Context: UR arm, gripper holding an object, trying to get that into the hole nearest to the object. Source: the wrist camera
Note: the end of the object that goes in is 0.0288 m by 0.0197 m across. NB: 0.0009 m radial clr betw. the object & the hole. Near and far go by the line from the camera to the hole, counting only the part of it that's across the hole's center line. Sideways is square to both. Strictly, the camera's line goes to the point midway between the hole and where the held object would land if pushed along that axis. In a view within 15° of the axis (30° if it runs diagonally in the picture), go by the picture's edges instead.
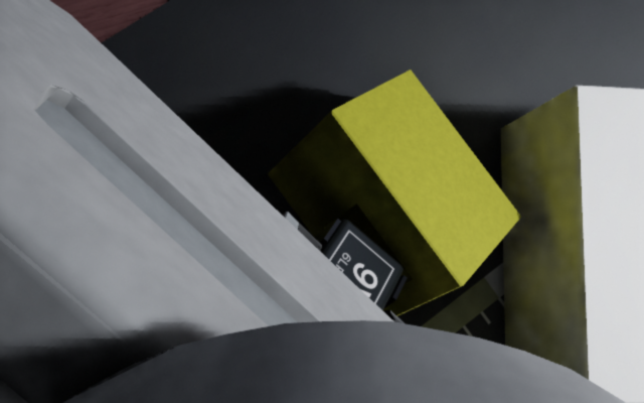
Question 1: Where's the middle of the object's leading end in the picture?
(361, 252)
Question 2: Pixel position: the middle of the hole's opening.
(365, 253)
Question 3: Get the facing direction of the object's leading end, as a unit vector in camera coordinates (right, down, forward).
[0.44, -0.58, 0.69]
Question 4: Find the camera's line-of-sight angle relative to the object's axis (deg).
48.6
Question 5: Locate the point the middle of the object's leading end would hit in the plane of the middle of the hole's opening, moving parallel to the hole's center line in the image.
(367, 247)
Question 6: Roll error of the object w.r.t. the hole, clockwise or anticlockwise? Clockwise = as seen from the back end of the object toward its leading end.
Anticlockwise
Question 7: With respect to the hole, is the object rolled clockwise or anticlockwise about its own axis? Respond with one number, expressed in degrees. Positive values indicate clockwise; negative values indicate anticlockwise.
-4.6
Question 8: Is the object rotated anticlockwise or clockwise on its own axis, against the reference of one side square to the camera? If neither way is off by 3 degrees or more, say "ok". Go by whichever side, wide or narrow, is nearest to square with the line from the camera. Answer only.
Clockwise
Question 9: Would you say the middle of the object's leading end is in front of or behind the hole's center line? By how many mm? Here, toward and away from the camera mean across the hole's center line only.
3 mm in front
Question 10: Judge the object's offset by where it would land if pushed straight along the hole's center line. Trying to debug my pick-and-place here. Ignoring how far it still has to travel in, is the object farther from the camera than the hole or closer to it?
Closer
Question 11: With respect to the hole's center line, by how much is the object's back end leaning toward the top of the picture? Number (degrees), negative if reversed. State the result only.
-13.4
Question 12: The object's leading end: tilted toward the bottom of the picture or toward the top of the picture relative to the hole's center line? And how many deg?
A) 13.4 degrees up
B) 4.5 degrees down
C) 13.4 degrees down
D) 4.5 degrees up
A
